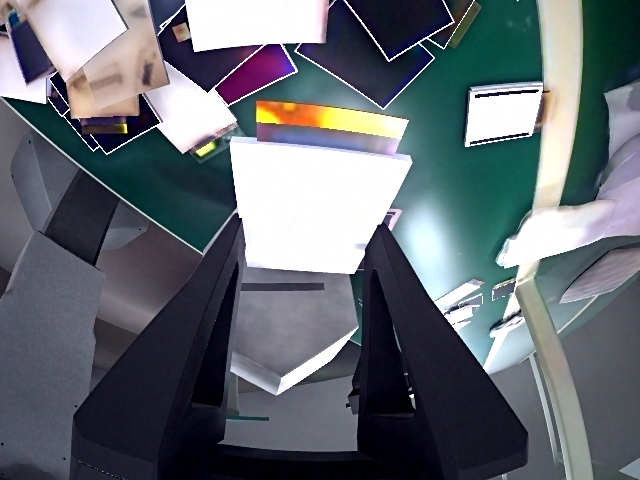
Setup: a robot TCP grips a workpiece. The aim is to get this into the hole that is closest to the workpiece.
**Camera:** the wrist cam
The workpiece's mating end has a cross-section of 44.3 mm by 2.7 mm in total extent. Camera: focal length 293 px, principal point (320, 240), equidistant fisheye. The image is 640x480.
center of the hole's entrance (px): (276, 287)
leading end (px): (301, 268)
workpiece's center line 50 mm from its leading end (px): (318, 184)
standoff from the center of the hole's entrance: 20.5 mm
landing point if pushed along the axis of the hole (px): (296, 290)
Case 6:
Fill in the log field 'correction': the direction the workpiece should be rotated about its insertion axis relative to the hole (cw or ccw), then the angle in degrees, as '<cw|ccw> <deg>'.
ccw 6
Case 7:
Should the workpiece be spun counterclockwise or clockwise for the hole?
Counterclockwise
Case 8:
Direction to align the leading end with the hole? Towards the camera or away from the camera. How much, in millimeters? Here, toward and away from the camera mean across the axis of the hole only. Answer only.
away, 0.4 mm
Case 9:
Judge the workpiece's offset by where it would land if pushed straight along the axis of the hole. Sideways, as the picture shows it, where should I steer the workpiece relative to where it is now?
Further left
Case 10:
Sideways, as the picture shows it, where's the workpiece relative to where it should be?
Too far right
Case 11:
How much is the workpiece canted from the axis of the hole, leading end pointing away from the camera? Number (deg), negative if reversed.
6
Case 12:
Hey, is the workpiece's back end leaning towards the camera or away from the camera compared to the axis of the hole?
towards
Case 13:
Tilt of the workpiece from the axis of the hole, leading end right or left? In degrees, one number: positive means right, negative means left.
1
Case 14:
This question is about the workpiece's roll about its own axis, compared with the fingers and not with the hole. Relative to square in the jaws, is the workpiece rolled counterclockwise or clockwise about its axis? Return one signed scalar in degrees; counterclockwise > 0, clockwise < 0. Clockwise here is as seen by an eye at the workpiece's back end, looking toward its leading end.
1
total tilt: 6 degrees
